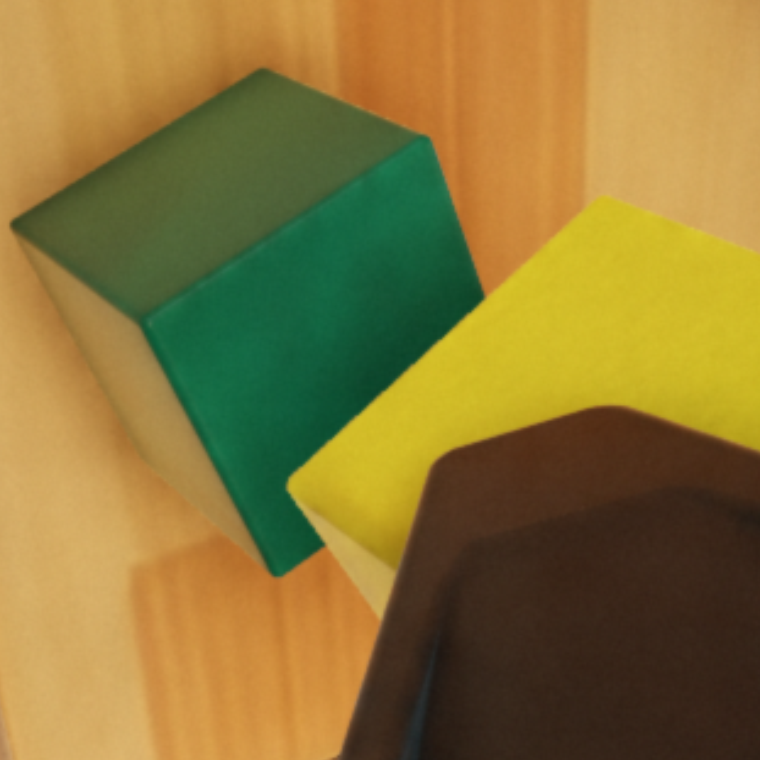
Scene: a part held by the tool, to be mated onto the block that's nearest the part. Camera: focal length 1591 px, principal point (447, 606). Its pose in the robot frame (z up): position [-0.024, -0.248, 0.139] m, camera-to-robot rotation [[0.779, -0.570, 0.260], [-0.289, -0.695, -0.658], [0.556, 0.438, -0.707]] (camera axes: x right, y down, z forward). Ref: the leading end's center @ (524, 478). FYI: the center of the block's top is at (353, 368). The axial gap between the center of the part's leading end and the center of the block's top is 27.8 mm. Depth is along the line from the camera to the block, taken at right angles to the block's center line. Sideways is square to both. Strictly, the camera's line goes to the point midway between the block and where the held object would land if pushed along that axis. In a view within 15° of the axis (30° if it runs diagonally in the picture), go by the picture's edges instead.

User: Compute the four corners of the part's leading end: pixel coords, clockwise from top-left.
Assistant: (277, 481), (600, 187), (721, 475), (458, 731)
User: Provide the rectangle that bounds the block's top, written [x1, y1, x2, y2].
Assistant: [139, 131, 528, 586]
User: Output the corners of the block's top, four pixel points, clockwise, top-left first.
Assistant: (139, 318), (436, 131), (528, 409), (276, 586)
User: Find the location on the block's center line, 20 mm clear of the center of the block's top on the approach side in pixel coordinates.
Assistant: (487, 455)
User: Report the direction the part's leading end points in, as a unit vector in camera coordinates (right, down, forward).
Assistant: [-0.58, -0.43, 0.69]
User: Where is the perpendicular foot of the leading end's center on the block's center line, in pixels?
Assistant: (549, 495)
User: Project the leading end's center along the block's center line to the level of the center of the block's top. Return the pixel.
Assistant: (329, 351)
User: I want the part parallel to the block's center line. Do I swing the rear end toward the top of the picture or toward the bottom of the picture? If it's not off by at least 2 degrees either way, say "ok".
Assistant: ok
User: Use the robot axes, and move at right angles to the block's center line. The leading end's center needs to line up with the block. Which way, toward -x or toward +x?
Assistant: +x
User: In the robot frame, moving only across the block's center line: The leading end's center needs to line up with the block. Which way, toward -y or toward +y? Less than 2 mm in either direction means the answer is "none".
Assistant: -y
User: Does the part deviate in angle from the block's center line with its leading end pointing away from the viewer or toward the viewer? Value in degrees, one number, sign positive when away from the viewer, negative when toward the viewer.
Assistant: -1
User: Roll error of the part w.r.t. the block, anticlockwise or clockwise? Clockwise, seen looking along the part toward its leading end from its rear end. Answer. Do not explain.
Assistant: anticlockwise
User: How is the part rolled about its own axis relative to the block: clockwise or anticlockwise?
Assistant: anticlockwise
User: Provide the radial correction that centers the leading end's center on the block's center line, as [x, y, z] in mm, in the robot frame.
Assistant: [1.4, -2.7, 0.0]
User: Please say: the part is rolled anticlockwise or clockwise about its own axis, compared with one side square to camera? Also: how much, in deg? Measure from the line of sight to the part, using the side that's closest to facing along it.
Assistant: 22 degrees clockwise
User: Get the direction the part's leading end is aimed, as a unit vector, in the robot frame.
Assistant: [-0.03, 0.01, -1.00]
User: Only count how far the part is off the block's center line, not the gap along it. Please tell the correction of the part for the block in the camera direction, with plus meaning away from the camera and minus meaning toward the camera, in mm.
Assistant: +3.1 mm
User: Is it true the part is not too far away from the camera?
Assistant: Yes
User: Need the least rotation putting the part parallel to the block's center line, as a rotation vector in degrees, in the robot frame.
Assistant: [-1, -2, 0]
